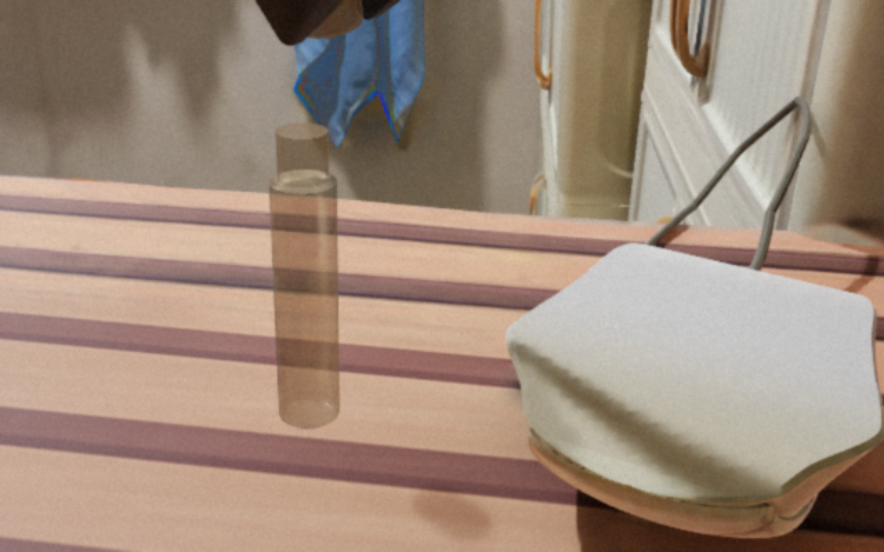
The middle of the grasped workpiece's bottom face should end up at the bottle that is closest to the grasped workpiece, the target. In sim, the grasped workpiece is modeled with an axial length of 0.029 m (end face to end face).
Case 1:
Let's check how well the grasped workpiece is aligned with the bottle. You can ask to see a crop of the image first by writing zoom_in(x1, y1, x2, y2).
zoom_in(160, 0, 450, 290)
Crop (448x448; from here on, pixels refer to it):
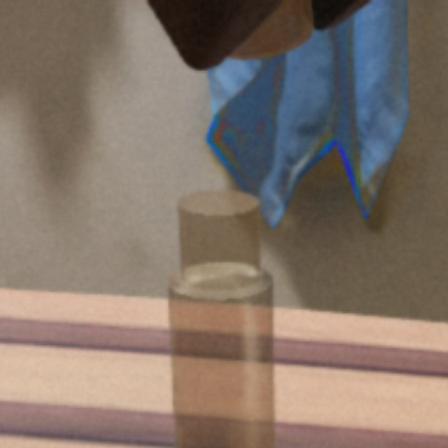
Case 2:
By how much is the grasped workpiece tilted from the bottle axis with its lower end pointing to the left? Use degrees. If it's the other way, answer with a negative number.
-6
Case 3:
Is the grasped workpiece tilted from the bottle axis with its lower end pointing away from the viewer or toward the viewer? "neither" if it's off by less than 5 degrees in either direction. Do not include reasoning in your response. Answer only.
Away
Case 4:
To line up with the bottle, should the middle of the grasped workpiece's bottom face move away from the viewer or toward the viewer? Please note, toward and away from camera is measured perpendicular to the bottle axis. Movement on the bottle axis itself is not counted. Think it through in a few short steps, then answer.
Lower end at (254, 32), bottle at (218, 202)
Gap along the axis ≈ 23.6 mm
Pushed straight on, it lands at (258, 222)
Its miss has a component of 21.0 px toward the viewer
Scale that way ≈ 2.52 px/mm
Offset = 21.0 / 2.52 = 8.3 mm
So: Away
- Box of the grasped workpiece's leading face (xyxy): [196, 7, 312, 59]
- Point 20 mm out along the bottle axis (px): (213, 47)
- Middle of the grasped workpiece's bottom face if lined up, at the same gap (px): (212, 17)
